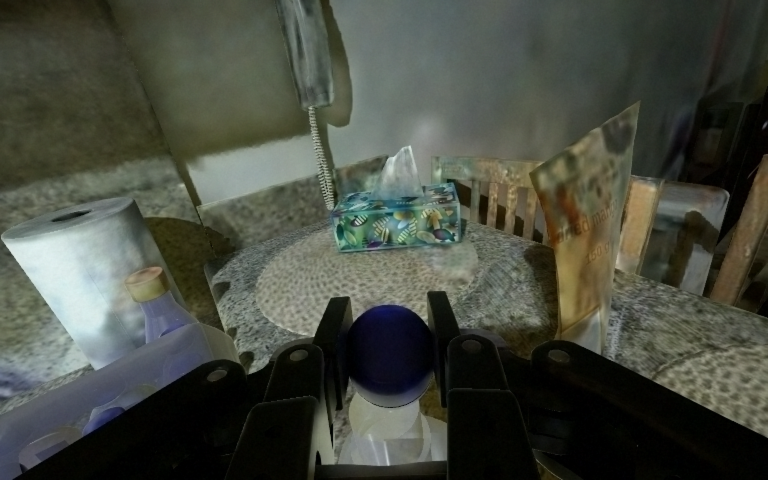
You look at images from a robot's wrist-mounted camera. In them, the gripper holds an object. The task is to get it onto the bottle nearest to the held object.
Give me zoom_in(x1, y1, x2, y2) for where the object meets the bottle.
zoom_in(240, 250, 470, 480)
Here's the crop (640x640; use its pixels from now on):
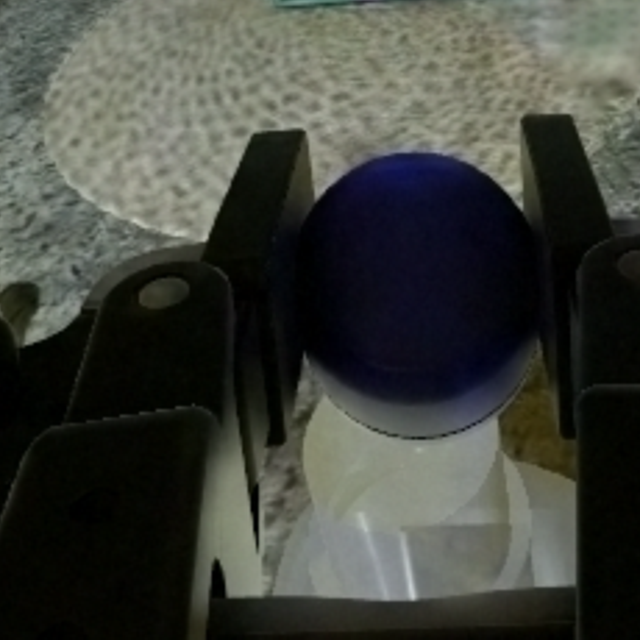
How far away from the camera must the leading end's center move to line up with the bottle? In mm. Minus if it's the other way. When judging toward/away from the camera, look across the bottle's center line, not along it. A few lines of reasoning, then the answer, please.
Leading end at (421, 318), bottle at (399, 434)
Gap along the axis ≈ 13.0 mm
Pushed straight on, it lands at (433, 386)
Its miss has a component of 39.3 px away from the camera
Scale that way ≈ 6.35 px/mm
Offset = 39.3 / 6.35 = 6.2 mm
Final answer: -6.2
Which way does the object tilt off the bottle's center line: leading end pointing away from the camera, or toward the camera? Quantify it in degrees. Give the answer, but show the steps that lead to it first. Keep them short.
If it were straight, the object would be seen about 44° from end-on
It's seen about 19° from end-on
Its tail end leans 44 - 19 = 25° toward the camera, so its leading end points away from the camera
Final answer: away, 25 degrees
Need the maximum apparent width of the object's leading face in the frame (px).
238 px
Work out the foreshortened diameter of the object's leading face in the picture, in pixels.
231 px
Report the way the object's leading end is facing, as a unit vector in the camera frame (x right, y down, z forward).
[0.08, 0.64, 0.77]
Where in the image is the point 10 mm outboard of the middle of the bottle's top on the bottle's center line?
(388, 381)
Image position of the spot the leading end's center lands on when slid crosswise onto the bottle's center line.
(385, 365)
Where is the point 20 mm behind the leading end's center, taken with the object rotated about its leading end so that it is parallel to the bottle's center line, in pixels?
(400, 199)
